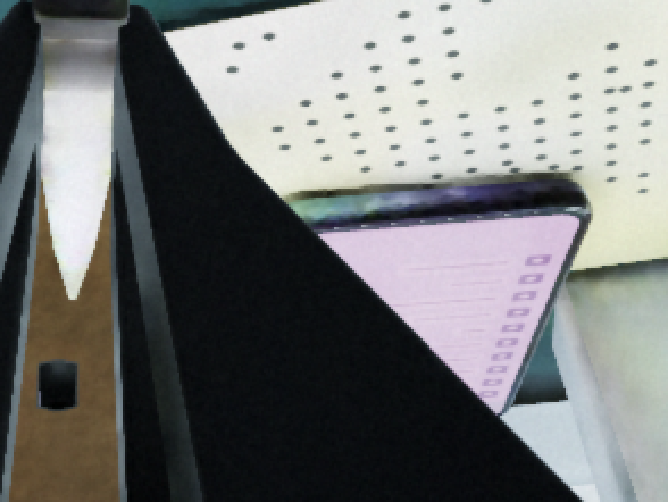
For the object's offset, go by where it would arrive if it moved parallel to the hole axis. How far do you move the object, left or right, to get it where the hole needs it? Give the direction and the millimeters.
2.1 mm left

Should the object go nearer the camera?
Yes

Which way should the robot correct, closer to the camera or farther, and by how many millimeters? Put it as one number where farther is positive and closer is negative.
-13.7 mm

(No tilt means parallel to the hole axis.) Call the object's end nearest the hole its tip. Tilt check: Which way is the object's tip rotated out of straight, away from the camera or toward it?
The tip is rotated 9° away from the camera.

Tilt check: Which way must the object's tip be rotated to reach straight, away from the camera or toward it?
The tip must be rotated 9° toward the camera.
